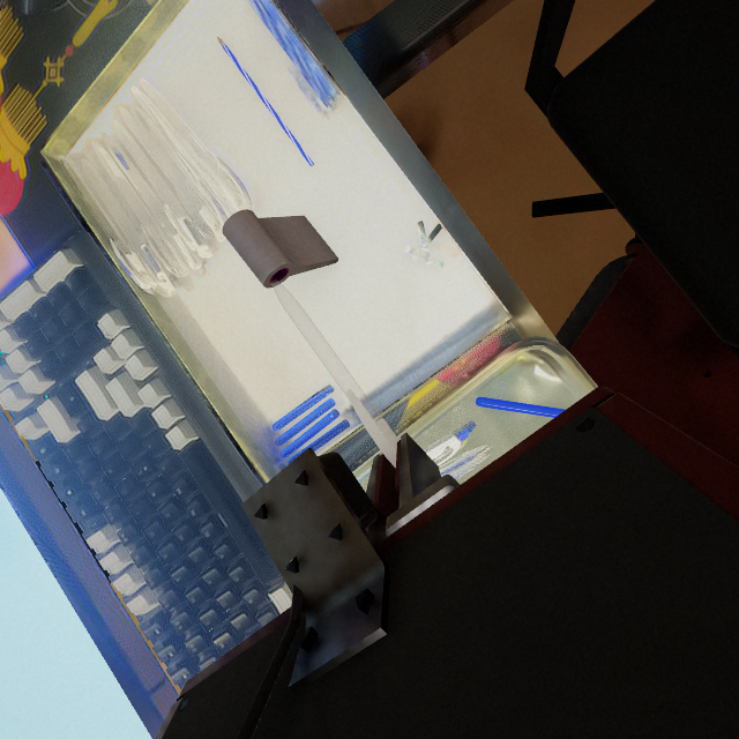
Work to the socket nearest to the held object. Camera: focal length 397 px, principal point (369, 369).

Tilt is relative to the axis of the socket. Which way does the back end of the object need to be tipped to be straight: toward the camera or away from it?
The back end needs to be tipped away from the camera.
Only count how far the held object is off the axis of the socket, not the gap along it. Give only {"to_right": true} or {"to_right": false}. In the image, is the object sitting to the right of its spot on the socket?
{"to_right": false}
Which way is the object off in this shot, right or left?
It's off to the left.
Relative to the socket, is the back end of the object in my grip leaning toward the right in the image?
No
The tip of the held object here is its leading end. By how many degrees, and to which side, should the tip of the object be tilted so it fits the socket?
2.0° to the left
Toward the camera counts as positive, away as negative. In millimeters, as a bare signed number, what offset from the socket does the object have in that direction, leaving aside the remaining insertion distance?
3.4
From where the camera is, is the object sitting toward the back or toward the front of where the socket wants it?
front
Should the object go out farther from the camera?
Yes
